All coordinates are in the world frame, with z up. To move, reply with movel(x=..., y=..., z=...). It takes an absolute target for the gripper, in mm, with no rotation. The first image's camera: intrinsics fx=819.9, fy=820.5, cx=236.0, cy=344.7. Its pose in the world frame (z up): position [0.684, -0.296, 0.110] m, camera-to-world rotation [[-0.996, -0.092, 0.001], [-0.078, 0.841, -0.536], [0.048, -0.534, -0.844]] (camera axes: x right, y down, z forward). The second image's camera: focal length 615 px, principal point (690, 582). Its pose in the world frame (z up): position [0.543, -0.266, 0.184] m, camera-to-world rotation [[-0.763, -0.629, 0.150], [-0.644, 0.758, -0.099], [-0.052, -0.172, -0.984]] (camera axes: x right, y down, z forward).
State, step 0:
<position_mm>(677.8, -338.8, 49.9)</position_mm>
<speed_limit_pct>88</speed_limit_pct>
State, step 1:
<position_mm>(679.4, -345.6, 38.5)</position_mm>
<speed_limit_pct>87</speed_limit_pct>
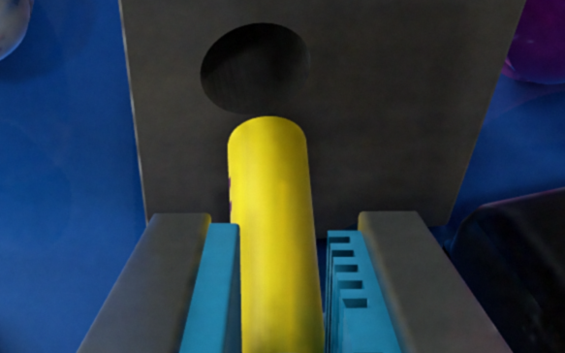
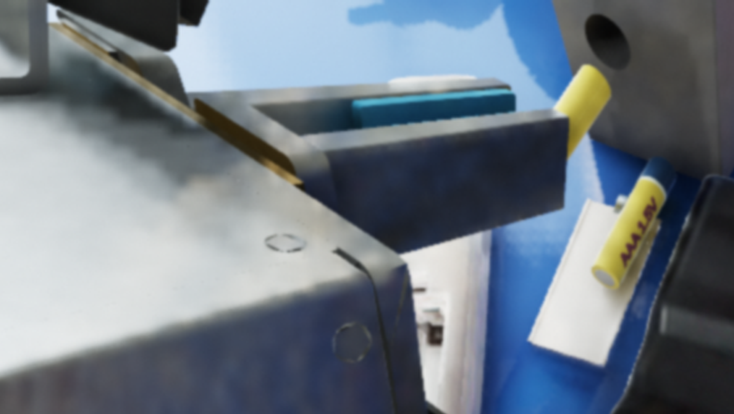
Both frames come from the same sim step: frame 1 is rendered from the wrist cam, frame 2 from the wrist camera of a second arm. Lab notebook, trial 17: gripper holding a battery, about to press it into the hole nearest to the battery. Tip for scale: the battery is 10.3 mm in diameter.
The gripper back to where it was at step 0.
movel(x=677.8, y=-338.8, z=49.9)

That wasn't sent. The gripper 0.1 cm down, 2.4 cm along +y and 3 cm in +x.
movel(x=709.4, y=-321.6, z=37.5)

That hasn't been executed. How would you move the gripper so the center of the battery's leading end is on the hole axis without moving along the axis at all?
movel(x=679.7, y=-345.5, z=42.6)
